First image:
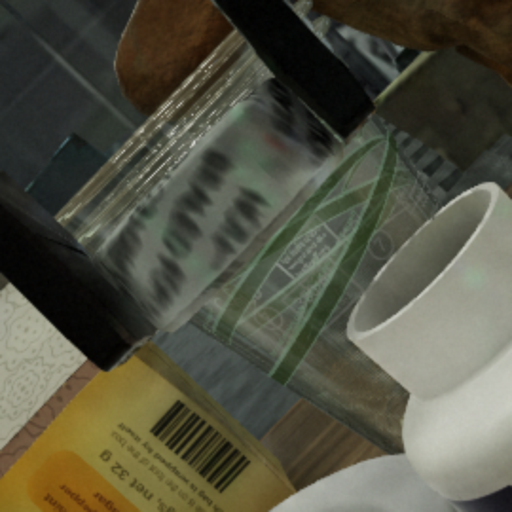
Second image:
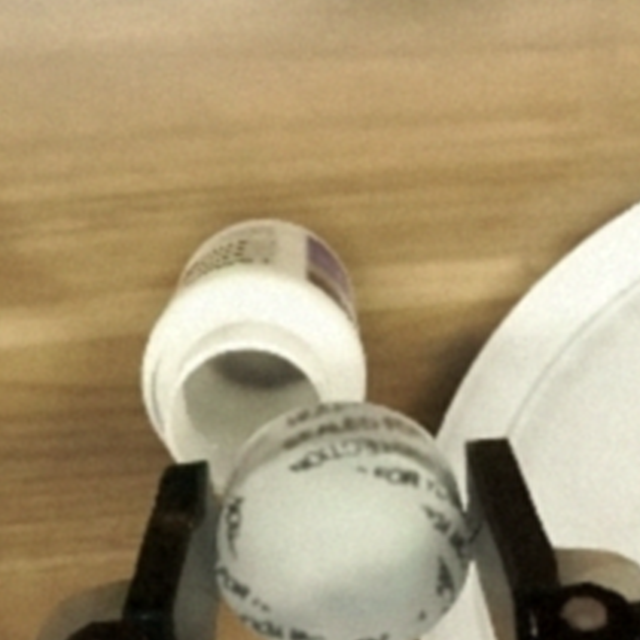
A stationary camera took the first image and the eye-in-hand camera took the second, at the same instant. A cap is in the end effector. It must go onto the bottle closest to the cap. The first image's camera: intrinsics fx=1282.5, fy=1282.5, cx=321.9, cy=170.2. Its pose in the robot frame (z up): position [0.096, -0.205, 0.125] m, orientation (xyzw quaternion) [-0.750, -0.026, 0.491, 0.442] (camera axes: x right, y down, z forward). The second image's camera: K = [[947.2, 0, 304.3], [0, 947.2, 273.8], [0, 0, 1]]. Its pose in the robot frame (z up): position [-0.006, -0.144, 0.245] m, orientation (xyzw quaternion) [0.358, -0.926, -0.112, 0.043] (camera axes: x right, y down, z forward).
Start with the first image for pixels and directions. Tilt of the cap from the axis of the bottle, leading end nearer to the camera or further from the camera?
Nearer
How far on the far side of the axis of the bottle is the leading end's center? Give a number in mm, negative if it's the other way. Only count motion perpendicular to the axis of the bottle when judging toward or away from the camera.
9.5
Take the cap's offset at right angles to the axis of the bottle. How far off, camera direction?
9.5 mm too far from the camera.
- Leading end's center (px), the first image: (258, 244)
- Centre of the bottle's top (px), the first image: (420, 258)
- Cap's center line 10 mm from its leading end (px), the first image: (211, 197)
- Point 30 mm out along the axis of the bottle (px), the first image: (272, 116)
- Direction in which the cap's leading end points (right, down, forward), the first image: [0.71, 0.70, 0.03]
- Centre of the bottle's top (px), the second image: (247, 422)
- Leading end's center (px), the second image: (339, 500)
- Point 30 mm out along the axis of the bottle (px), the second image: (236, 498)
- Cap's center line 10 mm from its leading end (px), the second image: (342, 535)
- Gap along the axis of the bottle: 17.5 mm
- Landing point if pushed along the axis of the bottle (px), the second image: (336, 456)
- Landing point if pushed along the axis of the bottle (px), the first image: (341, 322)
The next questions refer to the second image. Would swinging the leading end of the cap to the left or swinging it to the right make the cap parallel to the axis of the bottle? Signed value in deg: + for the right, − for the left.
0
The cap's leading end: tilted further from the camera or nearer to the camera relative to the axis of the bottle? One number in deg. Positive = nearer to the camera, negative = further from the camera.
5
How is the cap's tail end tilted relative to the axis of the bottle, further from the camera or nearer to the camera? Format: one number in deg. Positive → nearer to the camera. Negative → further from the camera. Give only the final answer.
-5
